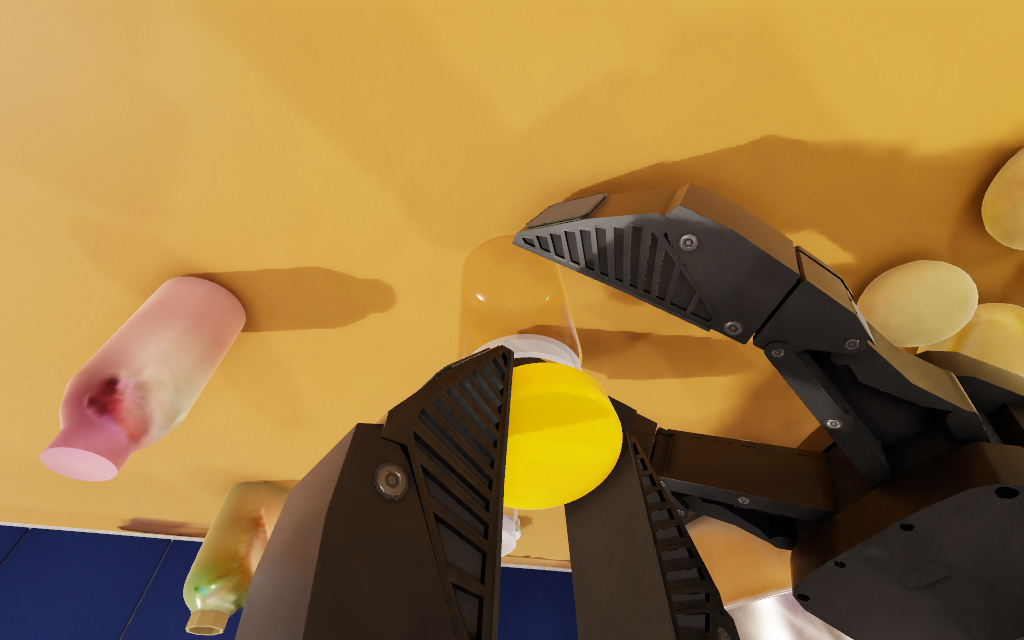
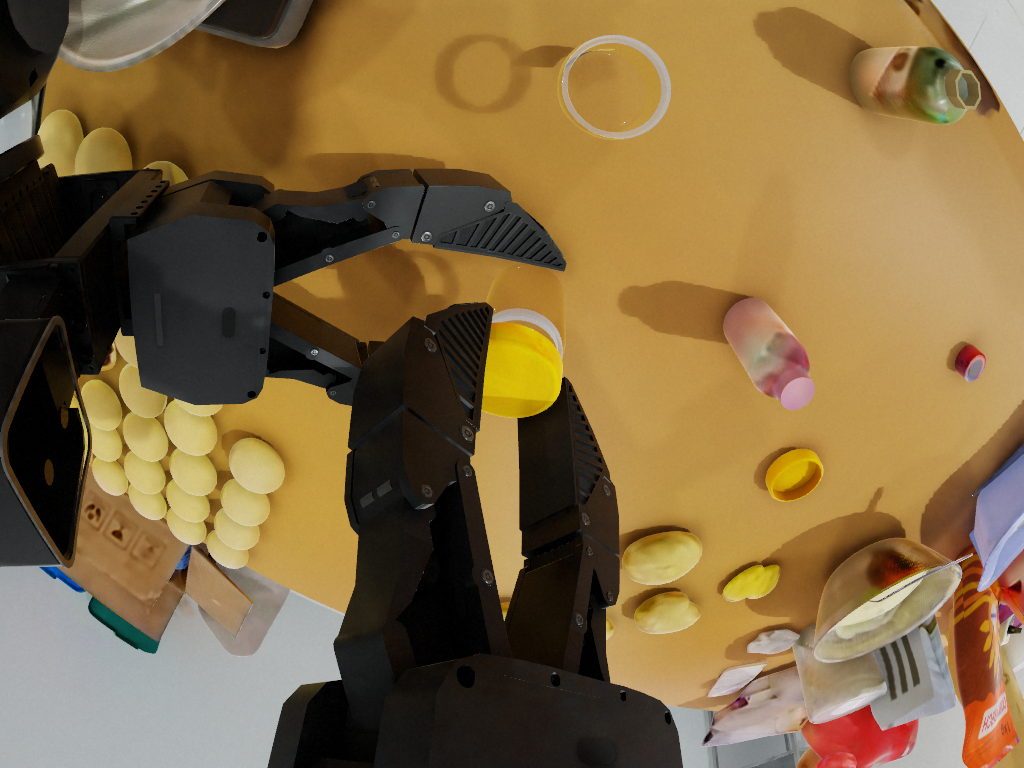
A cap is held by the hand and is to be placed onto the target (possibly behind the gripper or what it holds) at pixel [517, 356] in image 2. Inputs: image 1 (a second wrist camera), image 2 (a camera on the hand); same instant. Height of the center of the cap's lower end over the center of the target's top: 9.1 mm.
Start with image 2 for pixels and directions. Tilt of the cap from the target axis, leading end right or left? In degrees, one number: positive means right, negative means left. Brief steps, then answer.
Leading end at x=509, y=362
10 mm back along its center line: x=504, y=380
If it were straight, that would be at x=506, y=375
The difference has a component of 1.0 px left
At about 2.56 px/mm, that's 1.0 / 2.56 = 0.4 mm
Its tail end leans asin(0.4 / 10) = 2° that way, so its leading end points right
Answer: +2
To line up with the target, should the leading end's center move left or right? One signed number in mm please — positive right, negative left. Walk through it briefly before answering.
Leading end at x=509, y=362, target at x=517, y=356
Gap along the axis ≈ 9.1 mm
Pushed straight on, it lands at x=511, y=351
Its miss has a component of 7.3 px left
Scale that way ≈ 2.36 px/mm
Offset = 7.3 / 2.36 = 3.1 mm
Answer: +3.1
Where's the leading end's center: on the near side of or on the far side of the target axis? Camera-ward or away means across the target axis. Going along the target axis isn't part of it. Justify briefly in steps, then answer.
Image 2: leading end at x=509, y=362, target at x=517, y=356
Image 1: leading end at x=536, y=424, target at x=523, y=396
Let g be the gap along the axis, d the offset away from image 2's camera, and s the offset to the right in image 2
s ≈ -3.1 mm
In image 2 it looks 3.0 mm out along the axis: 0.5 g + 0.86 d + 0.01 s = 3.0
In image 1 it looks 8.4 mm out along the axis: 0.78 g - 0.63 d - 0.07 s = 8.4
Solving: g = 9.1 mm, d = -1.8 mm
Answer: near side
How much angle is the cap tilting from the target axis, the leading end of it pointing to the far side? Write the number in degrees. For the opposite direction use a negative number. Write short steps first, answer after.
If it were straight, the cap would be seen about 31° from end-on
It's seen about 45° from end-on
Its tail end leans 45 - 31 = 14° to the far side, so its leading end points to the near side
Answer: -14
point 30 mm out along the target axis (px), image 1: x=533, y=491
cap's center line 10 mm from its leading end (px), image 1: x=542, y=449
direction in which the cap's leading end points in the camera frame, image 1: [-0.11, -0.45, 0.89]
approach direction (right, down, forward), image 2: [0.09, -0.55, 0.83]
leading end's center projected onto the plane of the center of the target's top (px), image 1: x=532, y=400
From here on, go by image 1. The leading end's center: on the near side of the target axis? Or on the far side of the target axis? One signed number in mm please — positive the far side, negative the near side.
+2.1
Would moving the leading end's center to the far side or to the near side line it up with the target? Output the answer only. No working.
near side
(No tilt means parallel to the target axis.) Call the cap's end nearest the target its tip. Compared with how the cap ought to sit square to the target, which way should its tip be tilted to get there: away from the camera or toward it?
Toward it
